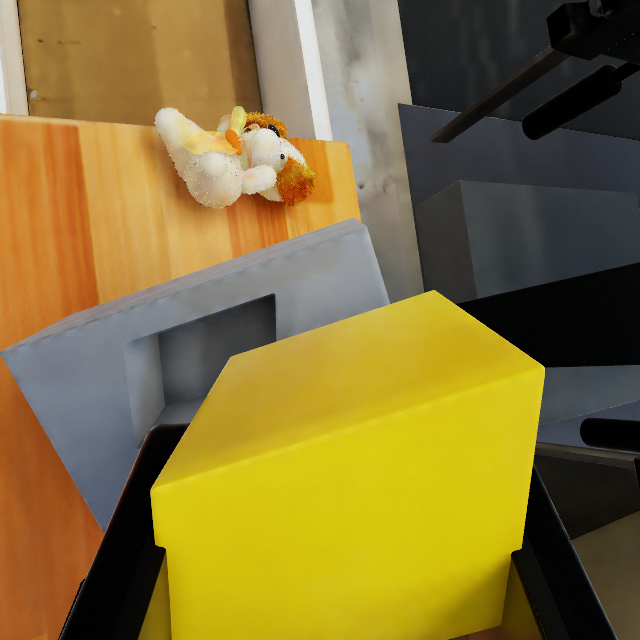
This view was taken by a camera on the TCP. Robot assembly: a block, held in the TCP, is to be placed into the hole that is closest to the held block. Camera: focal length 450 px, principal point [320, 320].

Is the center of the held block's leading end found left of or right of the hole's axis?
Right
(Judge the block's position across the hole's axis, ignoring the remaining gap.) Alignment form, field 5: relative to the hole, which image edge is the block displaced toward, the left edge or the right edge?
Right edge
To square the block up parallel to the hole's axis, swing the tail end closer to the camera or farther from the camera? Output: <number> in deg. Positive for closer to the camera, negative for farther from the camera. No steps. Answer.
-2
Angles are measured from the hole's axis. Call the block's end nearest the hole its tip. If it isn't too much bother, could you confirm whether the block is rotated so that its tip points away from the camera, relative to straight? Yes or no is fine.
Yes
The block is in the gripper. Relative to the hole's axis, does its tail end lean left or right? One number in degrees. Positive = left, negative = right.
1
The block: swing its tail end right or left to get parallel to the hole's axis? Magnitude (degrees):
Right, 1 deg
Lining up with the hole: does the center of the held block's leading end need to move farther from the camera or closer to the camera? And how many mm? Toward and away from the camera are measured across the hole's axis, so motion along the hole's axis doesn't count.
Farther, 16.1 mm
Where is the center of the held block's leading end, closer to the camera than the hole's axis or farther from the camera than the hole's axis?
Closer
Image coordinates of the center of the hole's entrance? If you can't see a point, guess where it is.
[202, 375]
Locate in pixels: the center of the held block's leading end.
[329, 397]
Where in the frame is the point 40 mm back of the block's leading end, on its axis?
[338, 558]
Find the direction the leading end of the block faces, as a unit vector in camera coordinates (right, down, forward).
[0.00, -0.24, 0.97]
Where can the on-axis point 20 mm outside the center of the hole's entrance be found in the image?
[178, 413]
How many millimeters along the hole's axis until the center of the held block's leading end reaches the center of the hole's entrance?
27.8 mm
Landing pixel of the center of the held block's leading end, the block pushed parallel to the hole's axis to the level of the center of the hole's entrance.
[325, 347]
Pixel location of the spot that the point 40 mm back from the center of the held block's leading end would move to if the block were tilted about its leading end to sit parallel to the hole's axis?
[342, 573]
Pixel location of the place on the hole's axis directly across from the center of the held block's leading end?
[167, 433]
